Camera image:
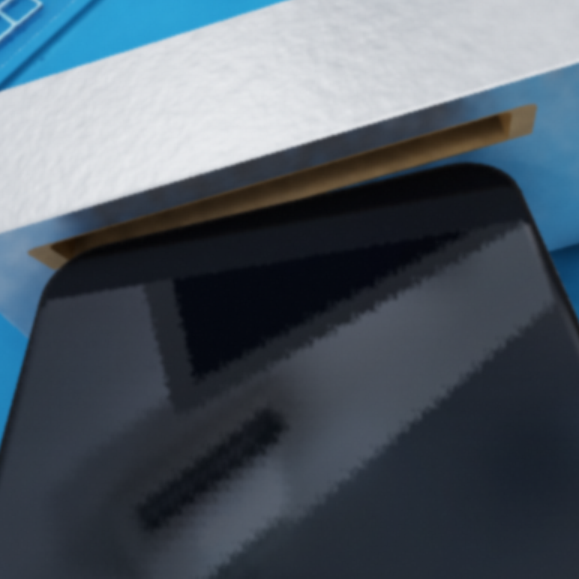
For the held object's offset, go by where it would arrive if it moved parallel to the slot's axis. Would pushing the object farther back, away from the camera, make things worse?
Yes
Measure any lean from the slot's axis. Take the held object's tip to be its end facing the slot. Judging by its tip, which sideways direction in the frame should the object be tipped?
Left
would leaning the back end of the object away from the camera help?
yes
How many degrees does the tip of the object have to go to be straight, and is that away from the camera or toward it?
15°, toward the camera
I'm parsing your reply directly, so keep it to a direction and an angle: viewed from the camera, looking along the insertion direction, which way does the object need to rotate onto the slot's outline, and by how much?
counterclockwise 4°
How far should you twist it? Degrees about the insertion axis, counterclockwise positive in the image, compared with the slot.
+4
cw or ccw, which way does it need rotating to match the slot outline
ccw
